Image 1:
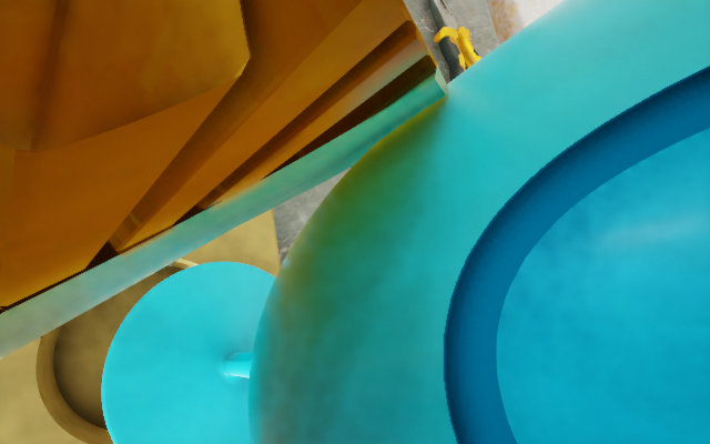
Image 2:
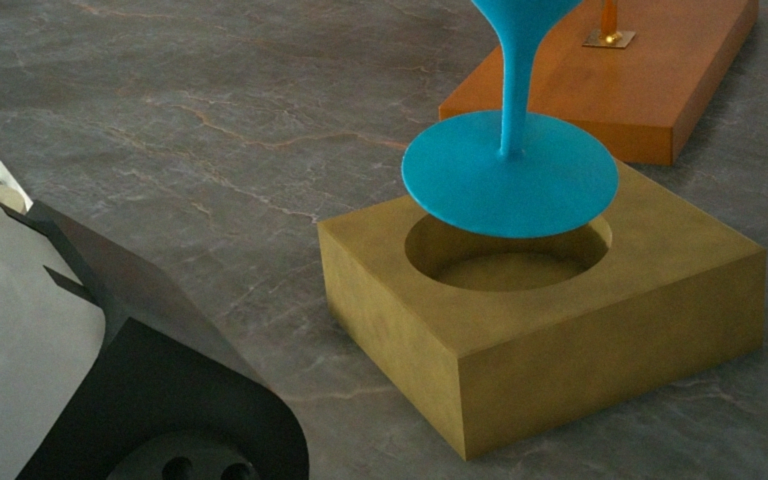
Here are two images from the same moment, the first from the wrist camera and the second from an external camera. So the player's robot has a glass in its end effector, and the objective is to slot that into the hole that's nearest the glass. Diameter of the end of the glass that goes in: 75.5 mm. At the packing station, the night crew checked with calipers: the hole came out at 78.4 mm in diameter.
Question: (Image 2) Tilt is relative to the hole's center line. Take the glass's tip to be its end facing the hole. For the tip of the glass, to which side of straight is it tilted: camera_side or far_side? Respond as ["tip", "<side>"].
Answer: ["tip", "far_side"]
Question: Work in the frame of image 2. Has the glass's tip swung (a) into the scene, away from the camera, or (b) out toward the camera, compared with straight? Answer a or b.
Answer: a
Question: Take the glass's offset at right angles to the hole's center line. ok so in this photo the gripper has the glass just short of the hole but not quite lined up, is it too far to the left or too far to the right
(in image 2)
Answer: too far to the right
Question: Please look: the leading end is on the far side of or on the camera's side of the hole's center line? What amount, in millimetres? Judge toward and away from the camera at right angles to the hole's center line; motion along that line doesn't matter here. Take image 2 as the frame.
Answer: Camera's side, 24.5 mm
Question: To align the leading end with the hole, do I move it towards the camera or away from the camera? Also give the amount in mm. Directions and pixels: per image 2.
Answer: Away, 24.5 mm
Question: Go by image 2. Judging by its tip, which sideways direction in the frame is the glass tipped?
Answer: Left
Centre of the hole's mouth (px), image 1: x=153, y=346
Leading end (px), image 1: x=226, y=364
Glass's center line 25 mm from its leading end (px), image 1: x=255, y=365
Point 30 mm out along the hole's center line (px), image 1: x=153, y=349
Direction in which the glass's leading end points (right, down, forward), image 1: [-0.63, 0.27, 0.73]
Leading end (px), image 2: x=509, y=172
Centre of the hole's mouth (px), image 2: x=507, y=238
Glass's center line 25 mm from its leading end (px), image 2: x=514, y=112
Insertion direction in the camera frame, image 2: [0.10, 0.88, 0.47]
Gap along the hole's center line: 39.7 mm
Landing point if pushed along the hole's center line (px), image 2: x=515, y=270
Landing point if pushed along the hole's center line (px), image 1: x=211, y=356
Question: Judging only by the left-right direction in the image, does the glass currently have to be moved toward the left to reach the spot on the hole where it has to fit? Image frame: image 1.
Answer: Yes
